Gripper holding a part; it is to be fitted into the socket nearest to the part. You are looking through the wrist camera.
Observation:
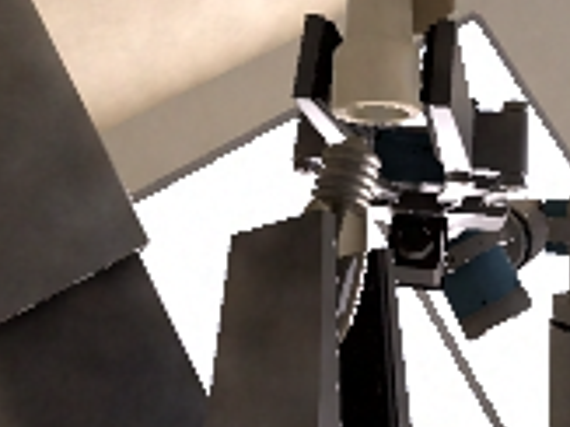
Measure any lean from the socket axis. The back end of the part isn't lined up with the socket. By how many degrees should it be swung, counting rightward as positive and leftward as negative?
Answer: +12.3°
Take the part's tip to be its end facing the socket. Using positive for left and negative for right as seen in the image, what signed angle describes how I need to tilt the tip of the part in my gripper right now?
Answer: 12.3°
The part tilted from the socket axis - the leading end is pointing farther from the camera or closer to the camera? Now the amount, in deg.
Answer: 7.3° farther
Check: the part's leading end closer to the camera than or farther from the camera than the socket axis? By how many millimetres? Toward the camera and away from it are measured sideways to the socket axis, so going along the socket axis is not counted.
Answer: Hard to tell from this view: probably between 1.0 mm closer and 13.0 mm farther. A closer look or another angle would help.
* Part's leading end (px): (357, 137)
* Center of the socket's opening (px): (376, 114)
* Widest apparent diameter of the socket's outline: 65 px
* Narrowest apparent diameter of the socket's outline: 16 px
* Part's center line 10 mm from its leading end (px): (346, 178)
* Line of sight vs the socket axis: 75.7°
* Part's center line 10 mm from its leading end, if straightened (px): (355, 180)
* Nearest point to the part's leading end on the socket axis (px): (375, 136)
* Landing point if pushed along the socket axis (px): (358, 115)
